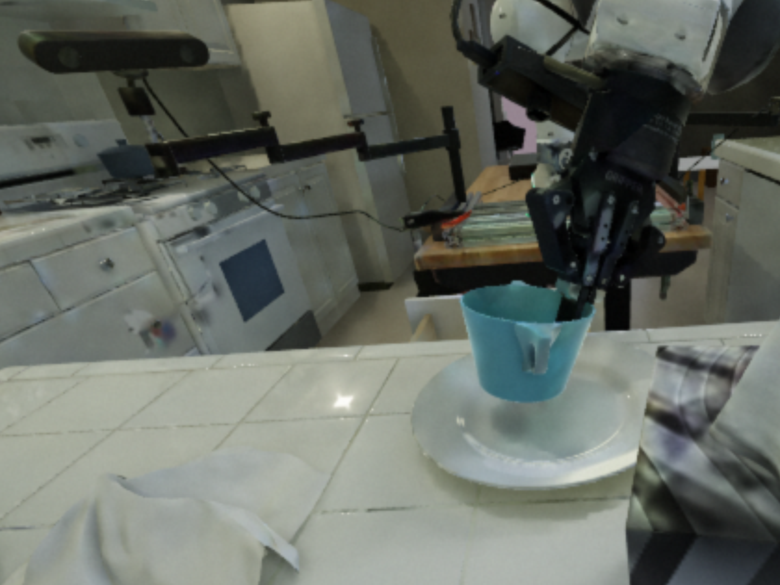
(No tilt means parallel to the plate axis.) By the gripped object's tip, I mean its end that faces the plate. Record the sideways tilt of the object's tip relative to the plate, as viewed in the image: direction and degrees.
Left, 9°
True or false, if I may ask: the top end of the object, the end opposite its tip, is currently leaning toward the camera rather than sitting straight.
False
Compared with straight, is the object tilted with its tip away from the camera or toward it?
It's tilted with its tip toward the camera.
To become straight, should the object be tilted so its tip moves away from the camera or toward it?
It should be tilted so its tip moves away from the camera.
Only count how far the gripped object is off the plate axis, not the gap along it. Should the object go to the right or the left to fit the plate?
It should go to the right.
